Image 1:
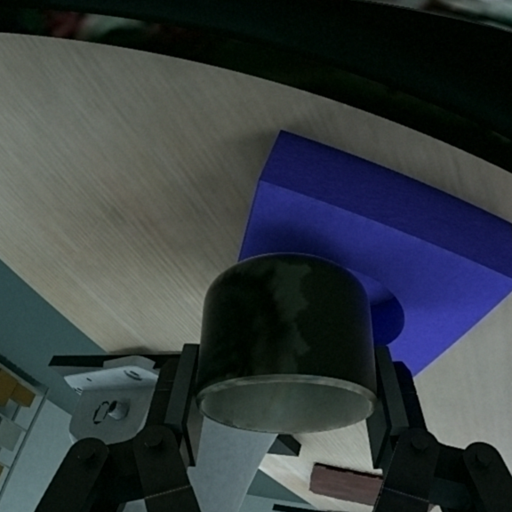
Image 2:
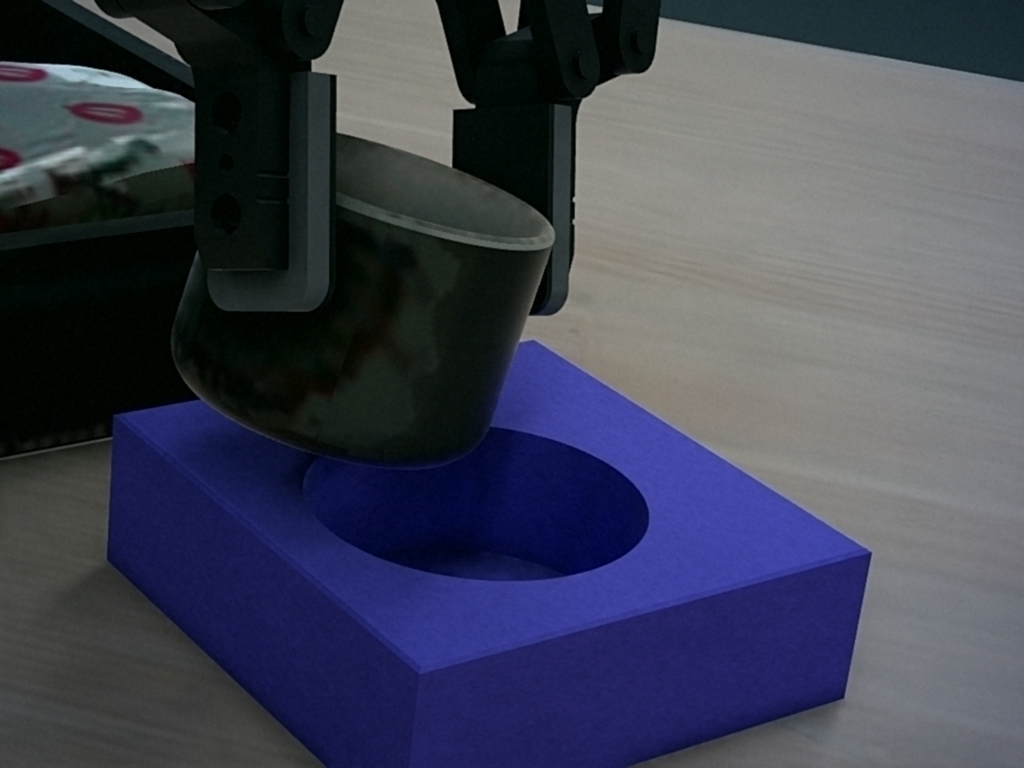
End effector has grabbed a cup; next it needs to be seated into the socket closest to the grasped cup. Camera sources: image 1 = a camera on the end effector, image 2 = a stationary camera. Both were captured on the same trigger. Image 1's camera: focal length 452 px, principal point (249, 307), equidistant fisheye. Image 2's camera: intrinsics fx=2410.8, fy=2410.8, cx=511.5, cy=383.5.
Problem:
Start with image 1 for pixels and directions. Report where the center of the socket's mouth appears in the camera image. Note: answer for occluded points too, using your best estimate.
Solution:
(330, 313)
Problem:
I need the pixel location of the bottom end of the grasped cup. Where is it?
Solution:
(286, 293)
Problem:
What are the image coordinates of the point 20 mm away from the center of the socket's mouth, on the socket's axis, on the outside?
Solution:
(321, 355)
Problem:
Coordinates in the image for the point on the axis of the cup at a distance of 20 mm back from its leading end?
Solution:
(286, 343)
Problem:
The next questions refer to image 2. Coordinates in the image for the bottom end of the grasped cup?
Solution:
(320, 412)
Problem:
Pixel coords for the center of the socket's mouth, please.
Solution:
(477, 497)
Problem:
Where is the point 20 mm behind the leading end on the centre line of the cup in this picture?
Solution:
(354, 307)
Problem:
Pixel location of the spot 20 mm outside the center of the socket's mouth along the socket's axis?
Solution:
(489, 394)
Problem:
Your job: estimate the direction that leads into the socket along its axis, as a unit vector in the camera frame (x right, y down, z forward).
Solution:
[-0.11, 0.91, 0.40]
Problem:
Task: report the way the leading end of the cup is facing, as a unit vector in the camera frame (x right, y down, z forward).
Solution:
[-0.31, 0.91, 0.26]
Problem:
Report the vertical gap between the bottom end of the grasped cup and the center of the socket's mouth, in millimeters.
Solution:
11.7
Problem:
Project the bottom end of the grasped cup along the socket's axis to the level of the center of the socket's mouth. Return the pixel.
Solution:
(315, 472)
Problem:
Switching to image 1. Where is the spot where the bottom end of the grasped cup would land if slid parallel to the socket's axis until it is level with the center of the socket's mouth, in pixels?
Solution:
(293, 268)
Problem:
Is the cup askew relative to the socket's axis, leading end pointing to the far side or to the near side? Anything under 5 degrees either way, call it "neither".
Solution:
neither
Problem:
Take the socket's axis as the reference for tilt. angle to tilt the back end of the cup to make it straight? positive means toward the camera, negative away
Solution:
+3°
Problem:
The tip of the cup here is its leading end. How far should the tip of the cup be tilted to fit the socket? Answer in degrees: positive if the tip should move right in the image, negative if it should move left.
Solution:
+14°
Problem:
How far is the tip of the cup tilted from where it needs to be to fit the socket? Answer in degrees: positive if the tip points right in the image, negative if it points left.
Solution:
-14°
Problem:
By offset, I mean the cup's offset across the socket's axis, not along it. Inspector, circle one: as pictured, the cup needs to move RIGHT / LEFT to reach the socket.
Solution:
Right
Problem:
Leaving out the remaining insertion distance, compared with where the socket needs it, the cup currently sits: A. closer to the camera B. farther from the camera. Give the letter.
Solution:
A
